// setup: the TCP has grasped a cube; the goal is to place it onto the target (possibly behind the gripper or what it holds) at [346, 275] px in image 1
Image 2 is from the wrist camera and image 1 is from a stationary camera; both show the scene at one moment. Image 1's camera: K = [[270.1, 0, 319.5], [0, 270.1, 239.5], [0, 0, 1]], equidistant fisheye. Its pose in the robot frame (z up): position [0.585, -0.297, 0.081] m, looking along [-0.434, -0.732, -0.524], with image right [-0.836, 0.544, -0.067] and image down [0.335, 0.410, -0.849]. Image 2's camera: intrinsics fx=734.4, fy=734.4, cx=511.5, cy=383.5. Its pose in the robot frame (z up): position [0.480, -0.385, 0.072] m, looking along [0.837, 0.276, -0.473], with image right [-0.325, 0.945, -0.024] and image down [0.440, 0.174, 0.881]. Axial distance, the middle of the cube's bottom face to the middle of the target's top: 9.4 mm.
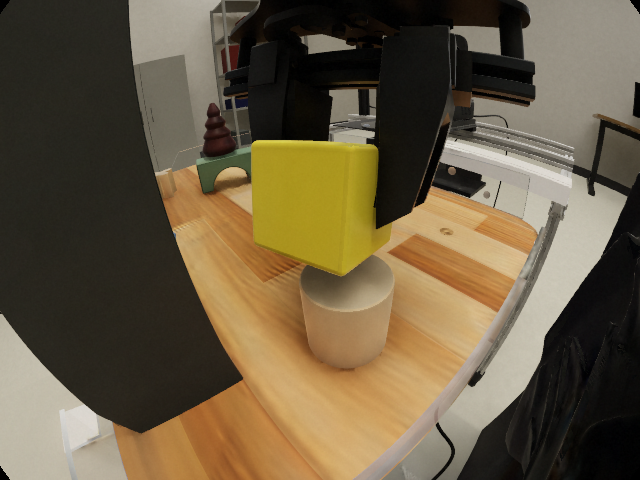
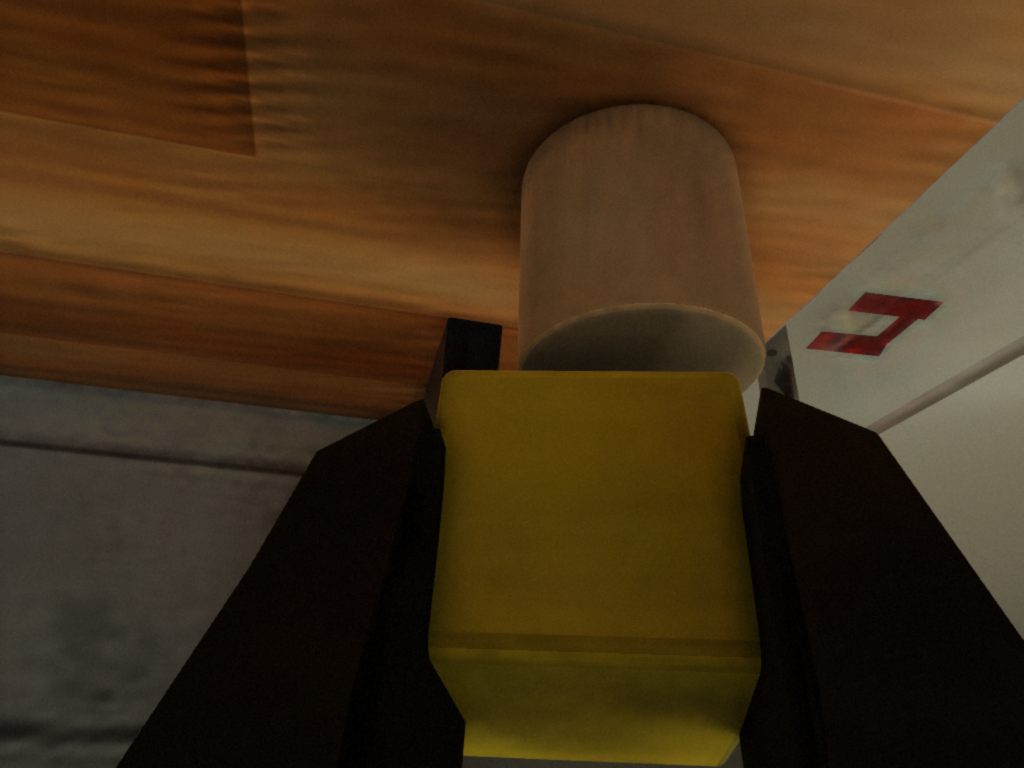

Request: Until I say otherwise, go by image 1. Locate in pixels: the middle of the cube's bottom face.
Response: x=325, y=244

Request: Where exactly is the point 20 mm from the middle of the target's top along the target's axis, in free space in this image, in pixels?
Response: x=345, y=214

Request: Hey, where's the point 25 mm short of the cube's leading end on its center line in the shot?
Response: x=329, y=155

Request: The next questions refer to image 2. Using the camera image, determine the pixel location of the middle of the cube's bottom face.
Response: x=584, y=452

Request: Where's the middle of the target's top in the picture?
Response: x=639, y=375

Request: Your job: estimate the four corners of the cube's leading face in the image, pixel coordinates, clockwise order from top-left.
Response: x=441, y=363, x=740, y=365, x=696, y=521, x=469, y=517

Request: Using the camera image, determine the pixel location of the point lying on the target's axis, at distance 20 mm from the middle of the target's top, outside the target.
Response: x=650, y=542

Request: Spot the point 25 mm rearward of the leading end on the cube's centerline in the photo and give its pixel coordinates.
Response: x=588, y=677

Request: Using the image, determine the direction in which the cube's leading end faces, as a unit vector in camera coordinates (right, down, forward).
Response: [0.05, -0.76, 0.65]

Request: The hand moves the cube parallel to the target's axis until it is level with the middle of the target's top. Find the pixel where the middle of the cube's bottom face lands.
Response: x=582, y=379

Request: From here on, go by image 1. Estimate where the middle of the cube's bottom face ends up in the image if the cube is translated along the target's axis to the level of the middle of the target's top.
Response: x=326, y=270

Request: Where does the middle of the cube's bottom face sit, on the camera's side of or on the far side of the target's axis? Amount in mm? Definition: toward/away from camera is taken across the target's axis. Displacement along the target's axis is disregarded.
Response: Far side, 3 mm

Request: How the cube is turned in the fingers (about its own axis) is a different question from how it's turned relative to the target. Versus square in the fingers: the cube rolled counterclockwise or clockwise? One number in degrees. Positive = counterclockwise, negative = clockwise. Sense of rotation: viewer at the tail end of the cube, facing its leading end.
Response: -4.9

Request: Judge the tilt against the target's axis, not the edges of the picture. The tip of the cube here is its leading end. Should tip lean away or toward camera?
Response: away

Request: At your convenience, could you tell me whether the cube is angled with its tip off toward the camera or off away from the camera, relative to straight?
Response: Toward

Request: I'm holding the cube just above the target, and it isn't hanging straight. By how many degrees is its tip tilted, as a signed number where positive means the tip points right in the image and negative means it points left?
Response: -6.0°

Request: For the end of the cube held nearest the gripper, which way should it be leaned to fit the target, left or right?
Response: left

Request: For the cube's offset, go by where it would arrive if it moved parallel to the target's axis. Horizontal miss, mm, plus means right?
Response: -6 mm
